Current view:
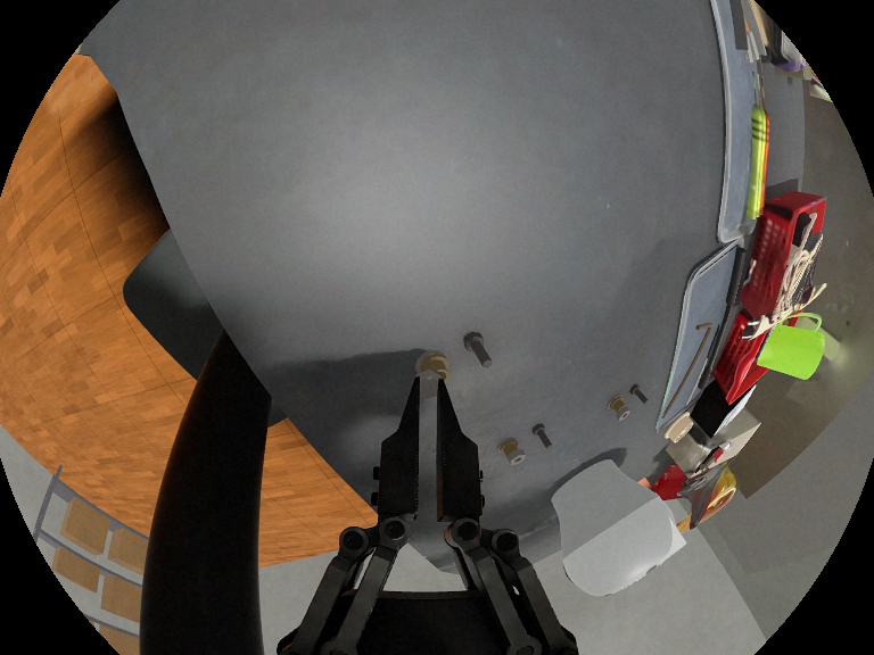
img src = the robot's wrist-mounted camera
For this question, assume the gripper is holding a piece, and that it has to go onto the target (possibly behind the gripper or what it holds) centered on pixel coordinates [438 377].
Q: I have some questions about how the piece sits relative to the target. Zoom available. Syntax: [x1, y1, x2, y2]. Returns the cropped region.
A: [360, 320, 480, 440]
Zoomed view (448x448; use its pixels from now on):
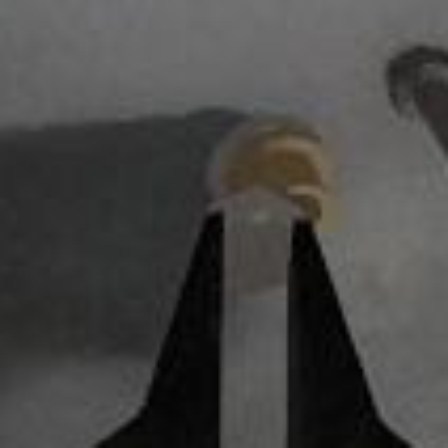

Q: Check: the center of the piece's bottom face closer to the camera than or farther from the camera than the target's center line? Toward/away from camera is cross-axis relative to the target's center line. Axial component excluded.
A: Closer

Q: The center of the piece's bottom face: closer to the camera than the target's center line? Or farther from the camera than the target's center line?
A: Closer

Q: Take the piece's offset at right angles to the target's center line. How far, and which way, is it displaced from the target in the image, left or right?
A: 5 mm left

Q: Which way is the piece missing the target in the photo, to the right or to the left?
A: It's missing it to the left.

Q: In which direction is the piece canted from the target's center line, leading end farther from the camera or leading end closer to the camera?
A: Farther

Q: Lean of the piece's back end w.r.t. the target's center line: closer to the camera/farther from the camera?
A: Closer

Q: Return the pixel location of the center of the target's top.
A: (294, 215)

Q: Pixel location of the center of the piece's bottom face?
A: (255, 228)

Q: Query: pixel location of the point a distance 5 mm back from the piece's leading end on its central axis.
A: (255, 254)

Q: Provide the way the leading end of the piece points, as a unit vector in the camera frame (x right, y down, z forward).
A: [-0.04, -0.48, 0.88]

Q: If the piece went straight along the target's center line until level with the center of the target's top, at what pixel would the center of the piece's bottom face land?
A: (249, 212)

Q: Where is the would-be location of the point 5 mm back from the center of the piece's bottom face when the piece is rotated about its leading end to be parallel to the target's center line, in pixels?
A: (265, 256)
